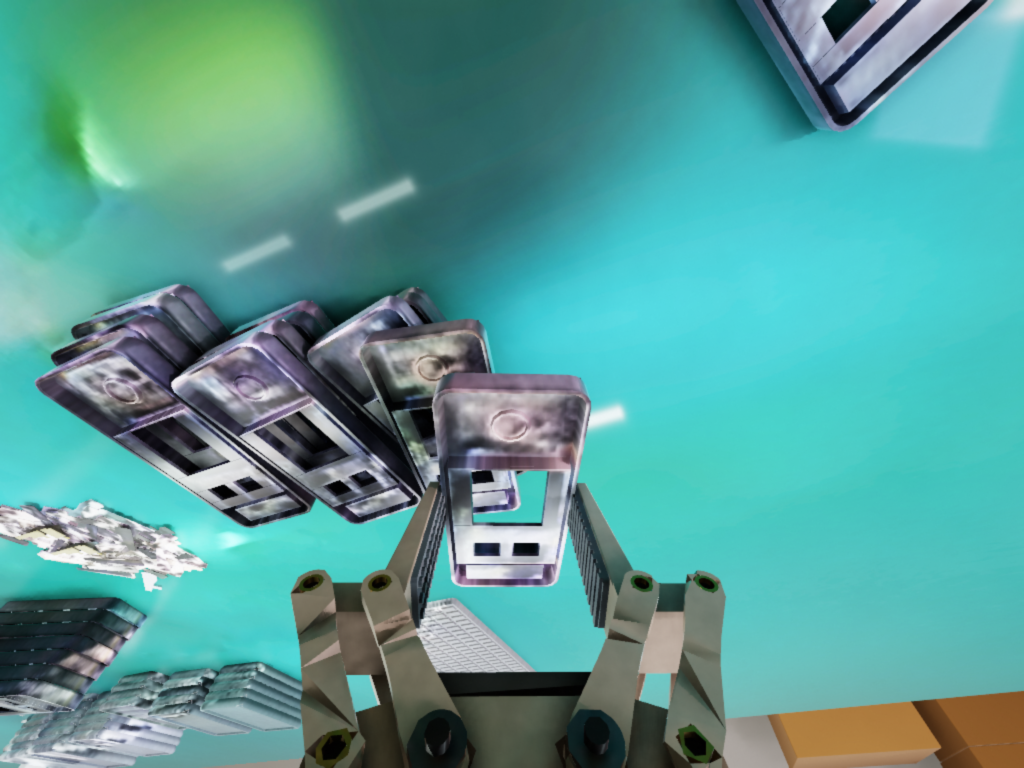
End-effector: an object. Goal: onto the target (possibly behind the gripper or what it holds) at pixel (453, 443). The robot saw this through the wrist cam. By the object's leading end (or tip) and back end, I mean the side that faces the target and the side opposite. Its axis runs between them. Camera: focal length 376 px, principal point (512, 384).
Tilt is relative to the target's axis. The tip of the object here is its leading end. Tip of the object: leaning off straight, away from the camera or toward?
Away
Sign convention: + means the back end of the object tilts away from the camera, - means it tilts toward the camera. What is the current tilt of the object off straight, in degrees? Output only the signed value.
-2.9
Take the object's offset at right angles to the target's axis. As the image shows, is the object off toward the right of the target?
Yes
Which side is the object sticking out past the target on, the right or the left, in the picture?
right
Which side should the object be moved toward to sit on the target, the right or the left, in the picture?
left
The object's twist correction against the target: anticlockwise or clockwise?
The twist correction is anticlockwise.
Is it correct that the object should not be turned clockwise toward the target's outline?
Yes
